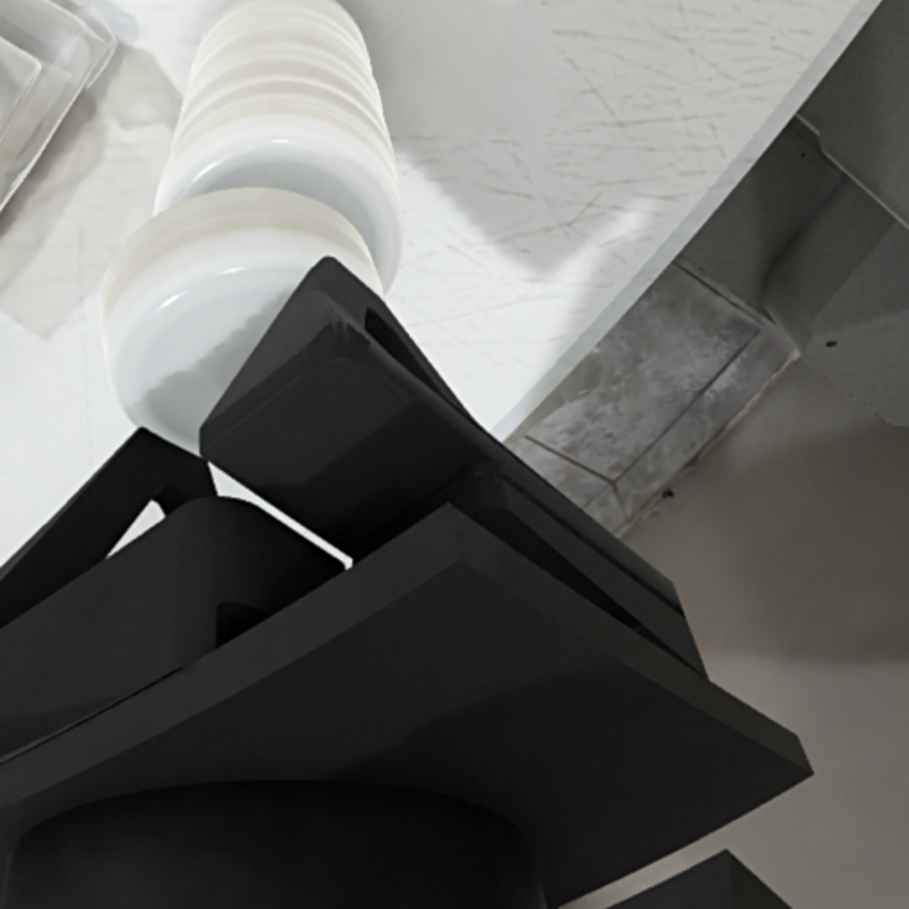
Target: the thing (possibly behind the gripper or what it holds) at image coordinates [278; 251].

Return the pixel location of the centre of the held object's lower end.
(238, 300)
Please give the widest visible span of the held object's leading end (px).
276
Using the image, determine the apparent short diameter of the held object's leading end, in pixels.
204
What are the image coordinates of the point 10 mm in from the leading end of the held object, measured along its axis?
(246, 335)
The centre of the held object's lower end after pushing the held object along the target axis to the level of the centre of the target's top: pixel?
(241, 268)
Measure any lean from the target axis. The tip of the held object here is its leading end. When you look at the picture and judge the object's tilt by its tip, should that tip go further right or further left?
The tip should go further right.
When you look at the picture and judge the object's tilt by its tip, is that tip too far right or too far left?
The tip is too far left.
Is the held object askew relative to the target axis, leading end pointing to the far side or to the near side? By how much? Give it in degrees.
10° to the near side
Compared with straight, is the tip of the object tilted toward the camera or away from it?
The tip is tilted 10° toward the camera.
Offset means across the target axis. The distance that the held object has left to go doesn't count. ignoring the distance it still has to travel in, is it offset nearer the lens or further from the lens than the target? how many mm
further from the lens, 4.3 mm
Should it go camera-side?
Yes.
